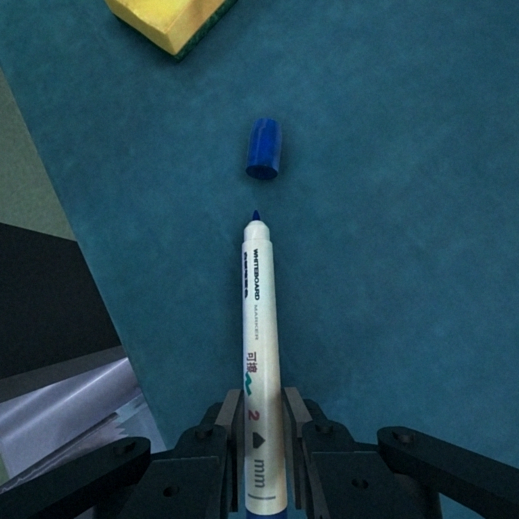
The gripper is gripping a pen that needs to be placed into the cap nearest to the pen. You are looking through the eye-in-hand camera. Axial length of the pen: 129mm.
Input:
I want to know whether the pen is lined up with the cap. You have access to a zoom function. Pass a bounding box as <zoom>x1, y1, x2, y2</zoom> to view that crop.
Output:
<zoom>200, 140, 340, 280</zoom>
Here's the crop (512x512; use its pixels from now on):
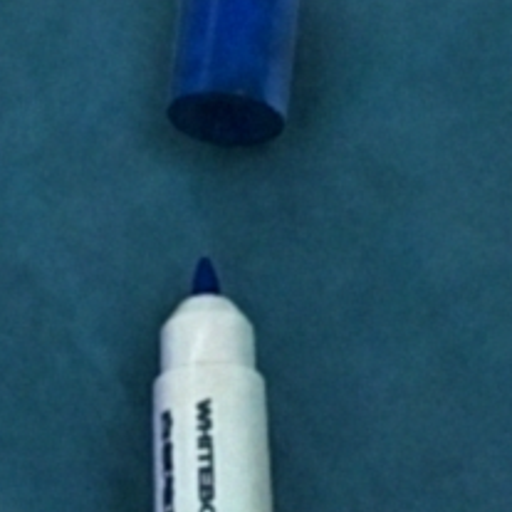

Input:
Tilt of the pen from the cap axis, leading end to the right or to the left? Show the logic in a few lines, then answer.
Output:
Leading end at (204, 260)
30 mm back along its center line: (211, 450)
If it were straight, that would be at (181, 461)
The difference has a component of 27.5 px to the right
At about 7.11 px/mm, that's 27.5 / 7.11 = 3.9 mm
Its rear end leans asin(3.9 / 30) = 7° that way, so its leading end points to the left
Answer: left

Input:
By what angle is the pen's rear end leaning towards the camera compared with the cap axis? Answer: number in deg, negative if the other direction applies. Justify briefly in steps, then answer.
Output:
If it were straight, the pen would be seen about 73° from end-on
It's seen about 58° from end-on
Its rear end leans 73 - 58 = 15° nearer to the camera, so its leading end points further from the camera
Answer: 15

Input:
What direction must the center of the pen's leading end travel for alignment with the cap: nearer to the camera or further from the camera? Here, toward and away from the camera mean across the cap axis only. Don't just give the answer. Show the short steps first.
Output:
Leading end at (204, 260), cap at (225, 121)
Gap along the axis ≈ 25.6 mm
Pushed straight in, it lands at (223, 97)
Its miss has a component of 24.1 px nearer to the camera
Scale that way ≈ 2.94 px/mm
Offset = 24.1 / 2.94 = 8.2 mm
Answer: further
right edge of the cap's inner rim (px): (268, 127)
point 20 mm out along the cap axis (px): (212, 242)
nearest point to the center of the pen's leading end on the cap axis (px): (208, 276)
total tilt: 17°
